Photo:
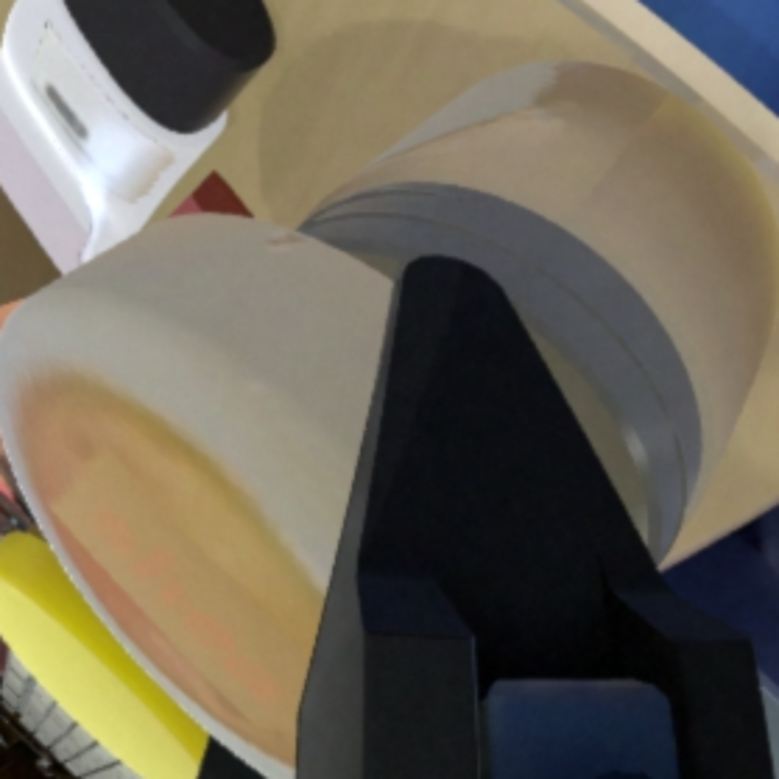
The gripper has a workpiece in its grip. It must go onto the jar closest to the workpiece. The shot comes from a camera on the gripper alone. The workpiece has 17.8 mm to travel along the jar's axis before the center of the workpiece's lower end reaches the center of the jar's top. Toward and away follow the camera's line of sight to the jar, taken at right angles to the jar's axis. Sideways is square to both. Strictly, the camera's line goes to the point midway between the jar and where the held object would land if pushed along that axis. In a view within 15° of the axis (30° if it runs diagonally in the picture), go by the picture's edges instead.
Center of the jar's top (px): (418, 465)
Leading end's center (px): (320, 518)
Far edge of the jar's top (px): (336, 553)
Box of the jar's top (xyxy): [222, 239, 660, 638]
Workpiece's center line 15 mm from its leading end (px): (221, 611)
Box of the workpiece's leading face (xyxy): [96, 212, 629, 745]
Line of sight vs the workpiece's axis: 61°
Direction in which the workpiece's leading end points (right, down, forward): [0.65, -0.46, 0.61]
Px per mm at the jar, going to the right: 8.3
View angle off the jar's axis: 55°
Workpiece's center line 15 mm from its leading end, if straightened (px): (226, 618)
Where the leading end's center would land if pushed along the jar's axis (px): (412, 415)
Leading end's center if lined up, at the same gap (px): (331, 566)
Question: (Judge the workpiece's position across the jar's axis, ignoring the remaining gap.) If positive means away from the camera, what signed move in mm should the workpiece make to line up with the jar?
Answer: +7 mm
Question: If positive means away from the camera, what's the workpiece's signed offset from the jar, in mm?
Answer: -7 mm
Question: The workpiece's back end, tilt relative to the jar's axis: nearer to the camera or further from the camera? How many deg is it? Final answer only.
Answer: Nearer, 1°
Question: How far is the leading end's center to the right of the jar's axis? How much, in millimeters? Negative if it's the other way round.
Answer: -4
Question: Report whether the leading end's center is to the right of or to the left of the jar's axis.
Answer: Left
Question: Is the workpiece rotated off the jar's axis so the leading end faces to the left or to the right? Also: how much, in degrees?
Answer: Right, 3°
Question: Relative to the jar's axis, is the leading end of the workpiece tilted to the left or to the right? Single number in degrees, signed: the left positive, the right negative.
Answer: -3
